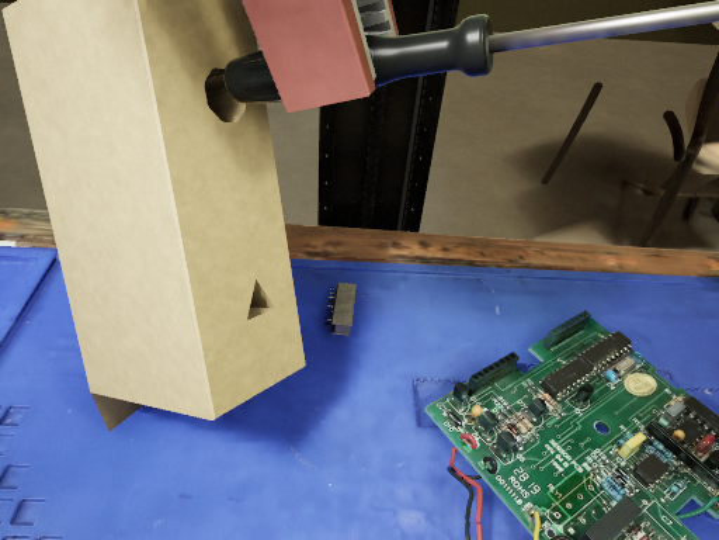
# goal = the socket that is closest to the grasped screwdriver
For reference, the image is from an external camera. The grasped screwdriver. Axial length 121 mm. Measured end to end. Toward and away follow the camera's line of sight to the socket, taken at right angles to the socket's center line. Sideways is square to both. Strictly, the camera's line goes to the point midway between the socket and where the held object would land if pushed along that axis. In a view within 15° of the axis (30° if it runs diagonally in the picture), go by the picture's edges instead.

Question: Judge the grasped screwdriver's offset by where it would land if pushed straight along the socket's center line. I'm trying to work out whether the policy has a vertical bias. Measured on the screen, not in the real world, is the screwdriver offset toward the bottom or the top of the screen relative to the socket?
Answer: Top

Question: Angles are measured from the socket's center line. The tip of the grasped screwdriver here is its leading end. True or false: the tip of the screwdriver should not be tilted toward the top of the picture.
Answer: True

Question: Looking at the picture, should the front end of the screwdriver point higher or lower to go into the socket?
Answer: lower

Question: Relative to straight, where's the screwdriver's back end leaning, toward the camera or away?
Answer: It's leaning away from the camera.

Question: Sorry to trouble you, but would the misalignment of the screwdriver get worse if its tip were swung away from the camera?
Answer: No

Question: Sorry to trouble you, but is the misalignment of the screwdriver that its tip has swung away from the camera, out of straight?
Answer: No
